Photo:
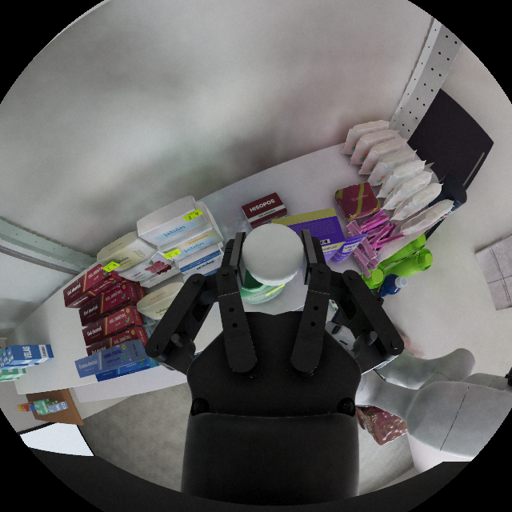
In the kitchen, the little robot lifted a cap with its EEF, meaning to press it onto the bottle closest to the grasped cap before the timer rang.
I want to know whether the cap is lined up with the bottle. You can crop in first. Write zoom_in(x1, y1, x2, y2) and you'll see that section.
zoom_in(200, 210, 360, 370)
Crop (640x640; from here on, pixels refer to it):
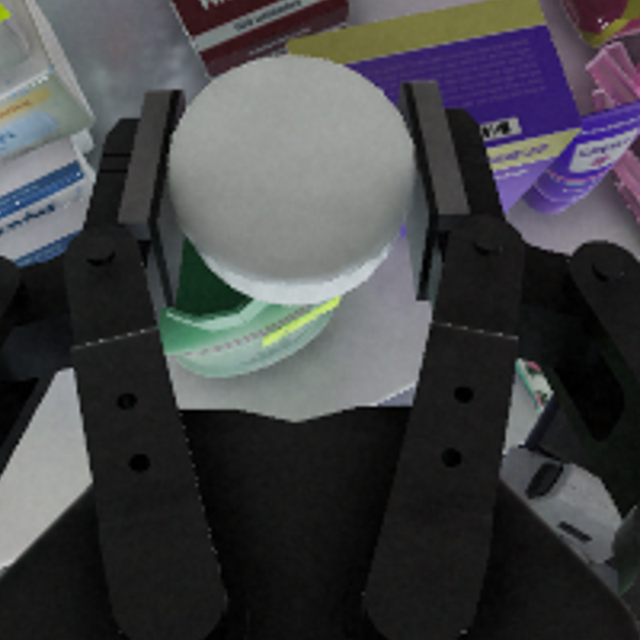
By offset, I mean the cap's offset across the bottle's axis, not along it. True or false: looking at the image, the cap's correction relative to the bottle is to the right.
False
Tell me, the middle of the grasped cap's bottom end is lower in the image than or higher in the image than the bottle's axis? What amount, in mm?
higher, 3.0 mm
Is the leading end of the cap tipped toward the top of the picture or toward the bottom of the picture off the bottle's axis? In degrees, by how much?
up, 2°
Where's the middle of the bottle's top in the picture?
[202, 244]
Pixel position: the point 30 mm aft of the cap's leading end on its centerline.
[293, 171]
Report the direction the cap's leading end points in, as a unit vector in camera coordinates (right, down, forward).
[0.09, 0.21, 0.97]
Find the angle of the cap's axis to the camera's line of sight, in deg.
11°
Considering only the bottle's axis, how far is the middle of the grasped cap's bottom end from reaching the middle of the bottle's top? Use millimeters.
Can't tell exactly from nearly end-on: probably 25 to 45 mm. A look from the side would help.
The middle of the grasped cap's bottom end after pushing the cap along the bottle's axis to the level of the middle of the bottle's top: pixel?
[295, 230]
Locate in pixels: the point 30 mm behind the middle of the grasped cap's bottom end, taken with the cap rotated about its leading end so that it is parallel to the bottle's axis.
[291, 166]
